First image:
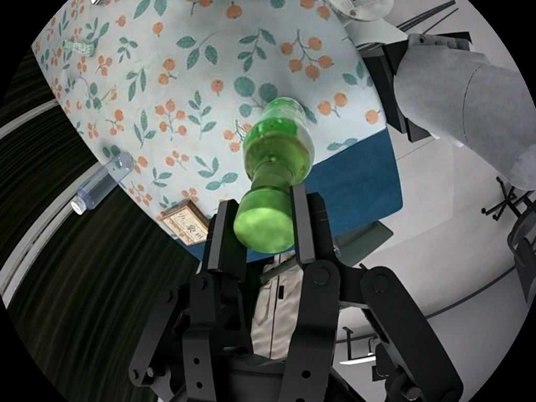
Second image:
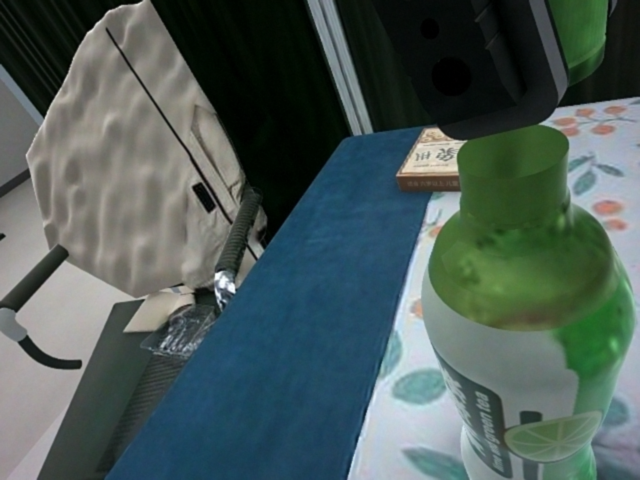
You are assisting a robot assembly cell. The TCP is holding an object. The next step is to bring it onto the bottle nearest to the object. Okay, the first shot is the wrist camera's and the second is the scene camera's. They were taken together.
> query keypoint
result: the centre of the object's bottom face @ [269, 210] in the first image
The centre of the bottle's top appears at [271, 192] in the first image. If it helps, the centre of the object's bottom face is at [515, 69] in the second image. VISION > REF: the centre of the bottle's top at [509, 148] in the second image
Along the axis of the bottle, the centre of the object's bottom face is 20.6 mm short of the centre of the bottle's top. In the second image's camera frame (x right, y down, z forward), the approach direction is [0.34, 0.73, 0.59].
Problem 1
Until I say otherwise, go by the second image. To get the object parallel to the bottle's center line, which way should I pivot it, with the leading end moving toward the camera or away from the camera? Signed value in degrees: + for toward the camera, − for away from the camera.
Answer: 1
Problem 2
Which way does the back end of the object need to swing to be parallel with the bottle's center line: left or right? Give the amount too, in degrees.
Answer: 1° left
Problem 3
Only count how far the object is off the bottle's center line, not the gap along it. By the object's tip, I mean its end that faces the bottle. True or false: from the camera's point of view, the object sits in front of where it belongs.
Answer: True
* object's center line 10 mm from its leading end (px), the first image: [266, 223]
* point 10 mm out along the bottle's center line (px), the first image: [269, 202]
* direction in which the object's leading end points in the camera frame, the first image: [0.11, -0.60, 0.80]
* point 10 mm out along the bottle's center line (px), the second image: [507, 111]
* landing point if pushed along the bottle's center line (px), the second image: [518, 154]
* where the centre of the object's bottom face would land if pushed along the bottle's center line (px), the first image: [272, 187]
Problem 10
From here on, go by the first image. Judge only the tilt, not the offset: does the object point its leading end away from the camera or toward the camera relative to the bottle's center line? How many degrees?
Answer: 1° away
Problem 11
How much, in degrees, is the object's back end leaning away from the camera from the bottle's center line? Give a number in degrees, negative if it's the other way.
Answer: -1
